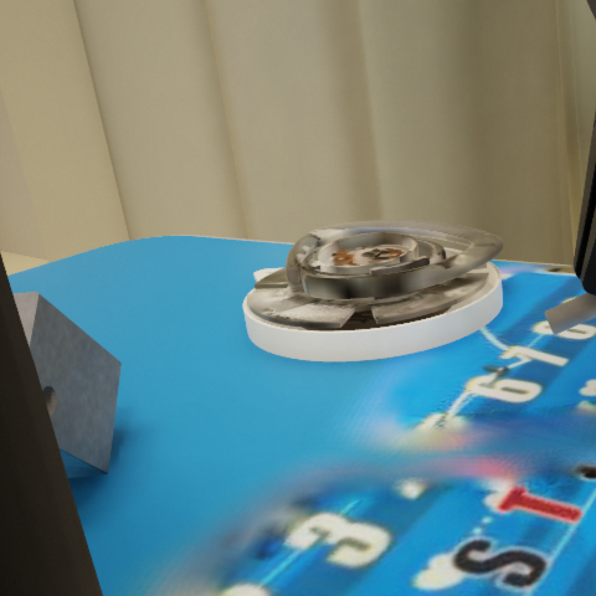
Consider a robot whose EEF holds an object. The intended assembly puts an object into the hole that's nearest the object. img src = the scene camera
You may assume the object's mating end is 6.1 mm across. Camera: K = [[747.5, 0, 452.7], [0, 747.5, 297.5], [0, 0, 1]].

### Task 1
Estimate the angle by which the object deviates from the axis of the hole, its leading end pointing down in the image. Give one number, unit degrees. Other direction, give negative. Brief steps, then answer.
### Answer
Leading end at [549, 323]
10 mm back along its center line: [588, 306]
If it were straight, that would be at [591, 319]
The difference has a component of 13.6 px up in the image
At about 4.23 px/mm, that's 13.6 / 4.23 = 3.2 mm
Its tail end leans asin(3.2 / 10) = 19° that way, so its leading end points down in the image
Final answer: 19
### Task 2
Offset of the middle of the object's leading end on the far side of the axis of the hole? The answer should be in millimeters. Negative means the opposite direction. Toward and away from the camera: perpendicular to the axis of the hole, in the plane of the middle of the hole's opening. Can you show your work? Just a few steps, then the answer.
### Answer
Leading end at [549, 323], hole at [49, 400]
Gap along the axis ≈ 121.3 mm
Pushed straight in, it lands at [38, 371]
Its miss has a component of 9.3 px toward the camera
Scale that way ≈ 2.3 px/mm
Offset = 9.3 / 2.3 = 4.0 mm
Final answer: -4.0
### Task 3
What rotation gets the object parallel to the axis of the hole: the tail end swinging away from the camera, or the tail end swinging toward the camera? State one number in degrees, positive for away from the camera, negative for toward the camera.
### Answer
10
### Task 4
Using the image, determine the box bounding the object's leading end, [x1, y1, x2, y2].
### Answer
[543, 312, 554, 335]
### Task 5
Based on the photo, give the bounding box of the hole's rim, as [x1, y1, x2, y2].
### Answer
[41, 385, 56, 415]
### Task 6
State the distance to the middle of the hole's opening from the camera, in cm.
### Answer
20.6 cm
